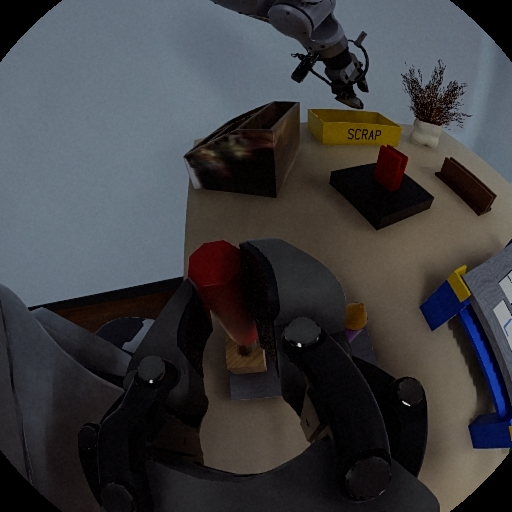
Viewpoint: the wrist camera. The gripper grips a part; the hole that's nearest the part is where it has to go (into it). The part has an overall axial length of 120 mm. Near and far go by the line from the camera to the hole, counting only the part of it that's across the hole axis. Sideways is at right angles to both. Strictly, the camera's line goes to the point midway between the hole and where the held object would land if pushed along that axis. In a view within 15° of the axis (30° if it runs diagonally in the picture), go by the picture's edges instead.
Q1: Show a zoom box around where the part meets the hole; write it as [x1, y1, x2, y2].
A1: [200, 290, 300, 390]
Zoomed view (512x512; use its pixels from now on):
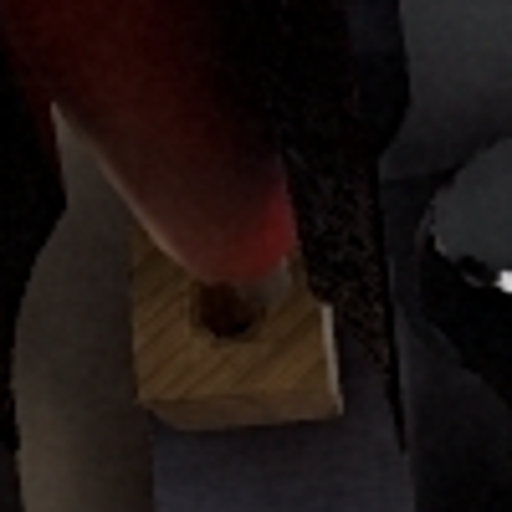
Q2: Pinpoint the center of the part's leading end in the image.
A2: (263, 281)
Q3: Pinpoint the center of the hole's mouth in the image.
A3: (224, 303)
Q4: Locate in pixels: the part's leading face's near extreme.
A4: (276, 304)
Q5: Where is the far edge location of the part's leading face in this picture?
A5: (251, 258)
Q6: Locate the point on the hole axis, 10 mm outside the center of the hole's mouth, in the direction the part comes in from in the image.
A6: (214, 287)
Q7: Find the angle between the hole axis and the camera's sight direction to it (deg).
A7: 16°
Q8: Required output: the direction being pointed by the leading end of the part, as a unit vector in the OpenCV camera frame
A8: [0.08, 0.58, 0.81]
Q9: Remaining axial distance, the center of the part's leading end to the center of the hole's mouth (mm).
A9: Can't tell exactly from this far: about 0 to 11 mm. A closer look would settle it.
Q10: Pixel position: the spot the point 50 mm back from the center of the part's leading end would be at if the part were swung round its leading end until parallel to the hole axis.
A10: (213, 171)
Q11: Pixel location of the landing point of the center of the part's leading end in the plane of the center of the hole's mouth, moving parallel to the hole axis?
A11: (265, 284)
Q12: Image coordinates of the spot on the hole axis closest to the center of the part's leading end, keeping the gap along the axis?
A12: (223, 300)
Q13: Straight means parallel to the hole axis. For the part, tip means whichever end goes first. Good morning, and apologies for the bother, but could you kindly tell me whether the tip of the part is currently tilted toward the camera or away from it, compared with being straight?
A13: Away
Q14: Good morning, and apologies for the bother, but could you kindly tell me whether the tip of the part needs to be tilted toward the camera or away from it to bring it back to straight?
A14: Toward
